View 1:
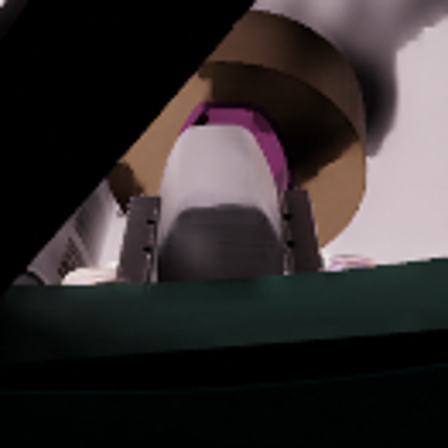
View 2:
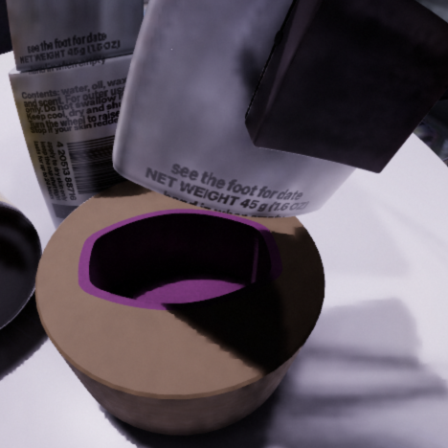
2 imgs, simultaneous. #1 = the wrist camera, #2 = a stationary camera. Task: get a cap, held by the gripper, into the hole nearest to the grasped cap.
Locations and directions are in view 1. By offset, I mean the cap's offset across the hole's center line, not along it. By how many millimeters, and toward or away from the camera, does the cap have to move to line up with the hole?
9 mm away from the camera.

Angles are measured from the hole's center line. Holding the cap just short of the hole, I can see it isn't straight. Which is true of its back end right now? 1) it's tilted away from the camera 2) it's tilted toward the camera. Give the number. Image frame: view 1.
2

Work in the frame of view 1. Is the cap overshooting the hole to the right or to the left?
left

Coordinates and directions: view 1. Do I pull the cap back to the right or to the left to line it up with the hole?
right

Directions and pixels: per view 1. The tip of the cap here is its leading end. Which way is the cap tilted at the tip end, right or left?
Left

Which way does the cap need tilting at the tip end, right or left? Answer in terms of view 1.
Right
